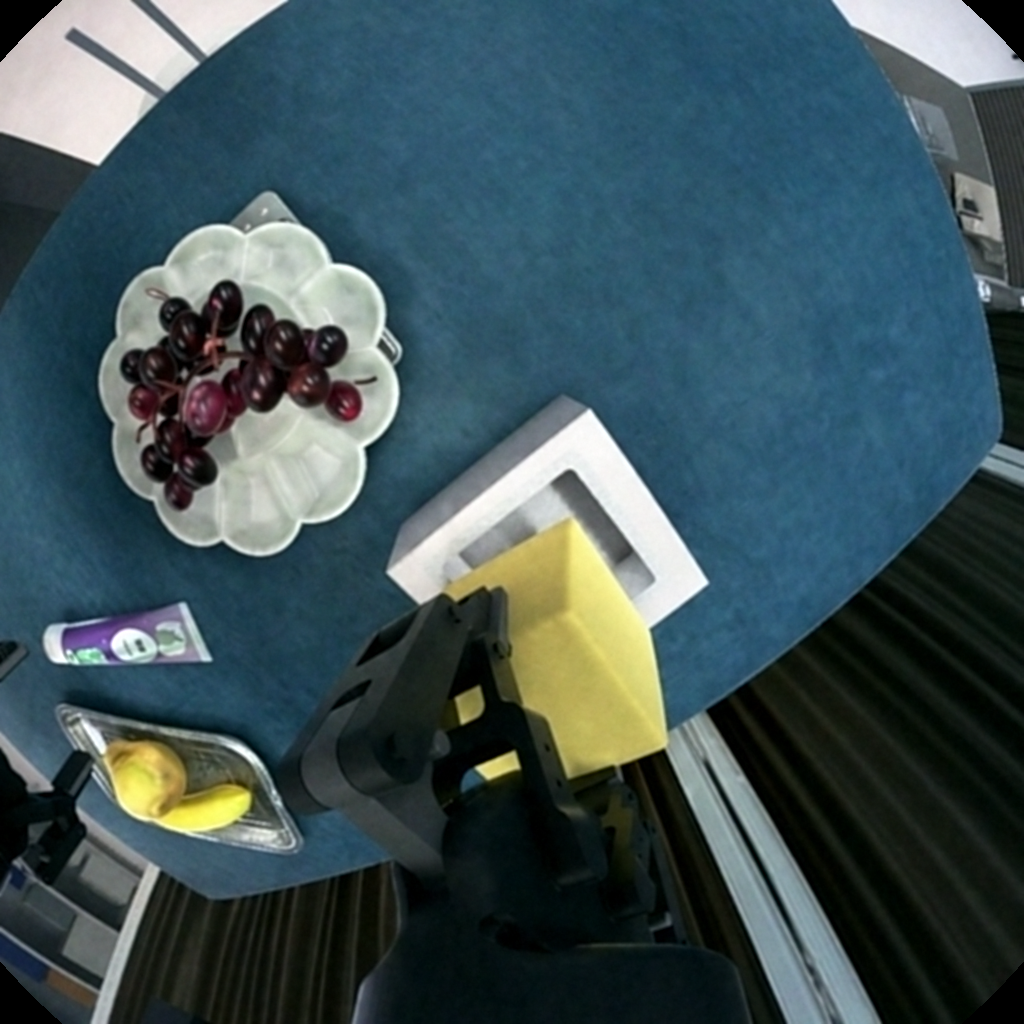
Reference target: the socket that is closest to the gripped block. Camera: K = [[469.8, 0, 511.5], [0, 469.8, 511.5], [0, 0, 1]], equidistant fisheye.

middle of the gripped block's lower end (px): (547, 611)
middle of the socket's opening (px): (553, 575)
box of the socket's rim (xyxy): [437, 464, 657, 666]
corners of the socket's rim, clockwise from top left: (437, 568), (570, 464), (657, 580), (538, 666)
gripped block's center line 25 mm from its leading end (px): (542, 644)
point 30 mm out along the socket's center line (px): (566, 609)
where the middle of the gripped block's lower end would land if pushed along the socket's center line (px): (543, 599)
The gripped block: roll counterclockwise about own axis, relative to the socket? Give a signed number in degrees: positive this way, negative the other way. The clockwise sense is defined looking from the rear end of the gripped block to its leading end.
-4
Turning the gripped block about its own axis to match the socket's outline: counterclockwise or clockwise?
counterclockwise
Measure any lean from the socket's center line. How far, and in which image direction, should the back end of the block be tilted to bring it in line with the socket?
13° to the right
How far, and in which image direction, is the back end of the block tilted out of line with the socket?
13° to the left
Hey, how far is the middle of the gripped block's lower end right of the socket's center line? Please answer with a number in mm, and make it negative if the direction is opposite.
-8.1
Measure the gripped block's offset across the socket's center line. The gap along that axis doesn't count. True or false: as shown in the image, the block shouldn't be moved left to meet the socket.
True
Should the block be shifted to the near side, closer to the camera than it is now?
Yes
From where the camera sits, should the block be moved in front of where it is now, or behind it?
in front
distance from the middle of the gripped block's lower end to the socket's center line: 13.3 mm
